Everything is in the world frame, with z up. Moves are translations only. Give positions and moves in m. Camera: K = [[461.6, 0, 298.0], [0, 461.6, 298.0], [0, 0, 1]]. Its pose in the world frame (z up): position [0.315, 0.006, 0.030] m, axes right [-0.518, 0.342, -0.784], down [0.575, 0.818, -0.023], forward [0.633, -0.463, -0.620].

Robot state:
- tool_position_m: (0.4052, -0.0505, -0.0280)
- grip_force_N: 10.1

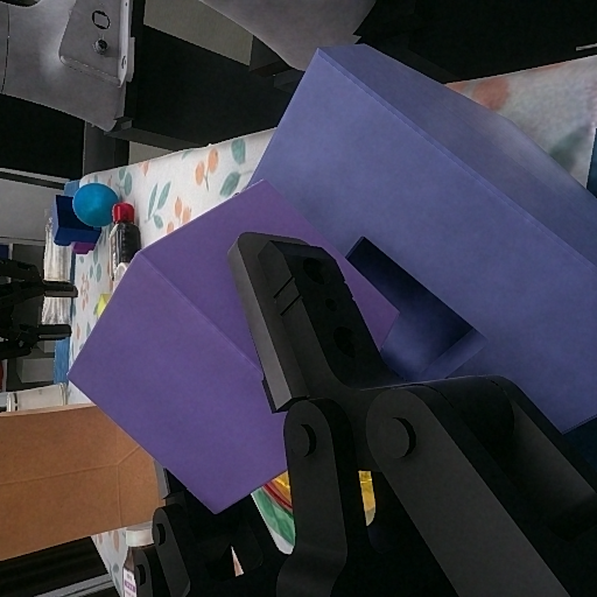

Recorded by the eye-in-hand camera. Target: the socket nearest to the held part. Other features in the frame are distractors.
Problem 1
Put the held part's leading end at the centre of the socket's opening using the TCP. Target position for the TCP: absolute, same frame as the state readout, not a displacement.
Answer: (0.4102, -0.0391, -0.0678)
